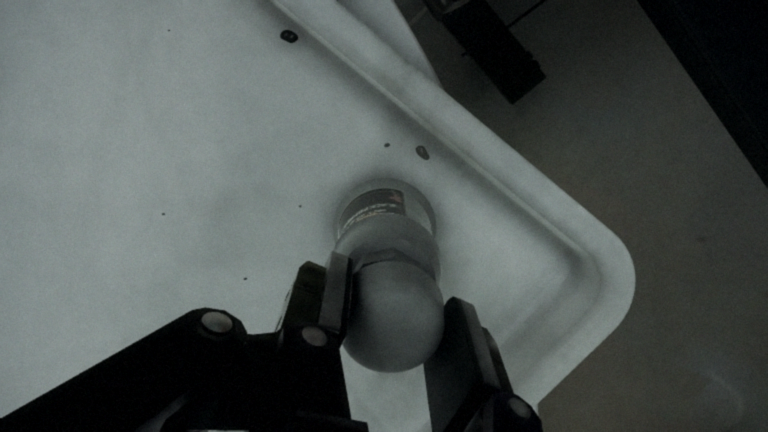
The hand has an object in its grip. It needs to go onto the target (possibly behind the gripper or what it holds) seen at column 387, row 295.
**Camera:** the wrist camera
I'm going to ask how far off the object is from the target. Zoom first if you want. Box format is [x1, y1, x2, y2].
[310, 230, 460, 380]
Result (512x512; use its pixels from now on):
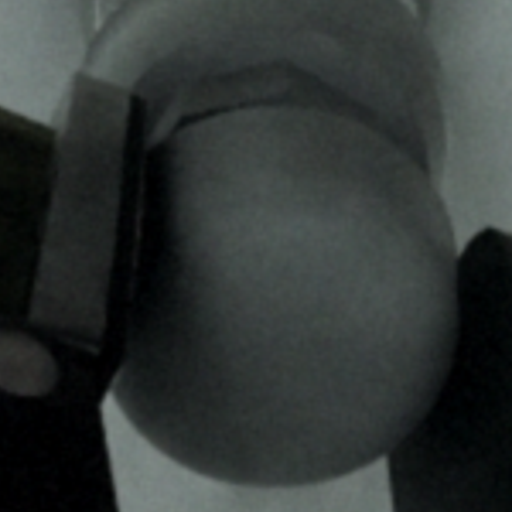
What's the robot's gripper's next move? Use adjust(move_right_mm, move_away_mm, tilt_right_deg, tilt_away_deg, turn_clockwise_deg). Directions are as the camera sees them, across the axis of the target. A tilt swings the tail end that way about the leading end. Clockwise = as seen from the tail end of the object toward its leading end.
adjust(-0.3, -0.3, -1, -4, 0)
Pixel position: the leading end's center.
x=272, y=274
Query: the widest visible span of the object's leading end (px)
370 px
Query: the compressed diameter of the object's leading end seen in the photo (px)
321 px
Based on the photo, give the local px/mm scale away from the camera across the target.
10.3
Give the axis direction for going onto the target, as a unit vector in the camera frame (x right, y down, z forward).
[-0.01, -0.28, 0.96]
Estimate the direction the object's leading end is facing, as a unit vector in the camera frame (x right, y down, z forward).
[-0.04, -0.35, 0.94]
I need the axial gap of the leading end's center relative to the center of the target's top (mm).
10 mm
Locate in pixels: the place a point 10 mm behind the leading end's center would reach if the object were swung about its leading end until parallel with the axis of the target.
x=275, y=333
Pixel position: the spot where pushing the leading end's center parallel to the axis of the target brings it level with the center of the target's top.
x=269, y=224
